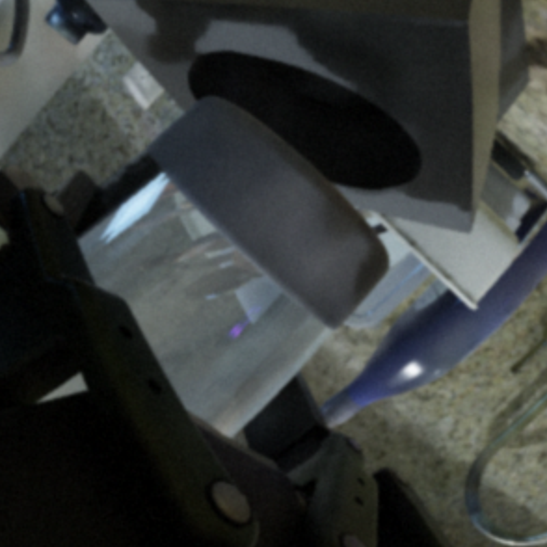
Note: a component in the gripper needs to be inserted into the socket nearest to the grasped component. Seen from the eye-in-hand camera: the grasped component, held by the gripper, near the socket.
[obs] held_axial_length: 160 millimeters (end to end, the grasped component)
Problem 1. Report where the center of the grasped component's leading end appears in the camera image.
(297, 181)
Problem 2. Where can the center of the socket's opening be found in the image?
(299, 132)
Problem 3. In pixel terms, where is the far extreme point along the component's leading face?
(292, 196)
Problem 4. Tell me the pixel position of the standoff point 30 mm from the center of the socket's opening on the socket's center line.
(259, 217)
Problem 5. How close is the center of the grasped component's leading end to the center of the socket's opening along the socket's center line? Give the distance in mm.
17 mm
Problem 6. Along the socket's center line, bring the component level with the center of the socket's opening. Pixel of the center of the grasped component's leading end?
(318, 133)
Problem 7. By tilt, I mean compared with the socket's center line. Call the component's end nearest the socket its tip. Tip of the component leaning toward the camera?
Yes
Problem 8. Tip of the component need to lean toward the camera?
No
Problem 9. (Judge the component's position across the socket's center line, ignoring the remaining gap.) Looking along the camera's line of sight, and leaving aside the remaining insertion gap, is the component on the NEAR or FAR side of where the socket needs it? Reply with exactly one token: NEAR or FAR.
NEAR
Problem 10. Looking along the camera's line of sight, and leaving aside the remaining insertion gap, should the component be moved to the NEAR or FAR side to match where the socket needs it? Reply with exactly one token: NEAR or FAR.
FAR
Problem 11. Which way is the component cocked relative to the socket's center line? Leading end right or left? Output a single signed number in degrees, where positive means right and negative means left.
19
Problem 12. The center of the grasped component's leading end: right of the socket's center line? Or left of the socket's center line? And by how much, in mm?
right, 6 mm
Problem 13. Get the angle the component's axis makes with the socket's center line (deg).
20°
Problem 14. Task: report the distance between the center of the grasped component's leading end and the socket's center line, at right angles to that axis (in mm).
8 mm
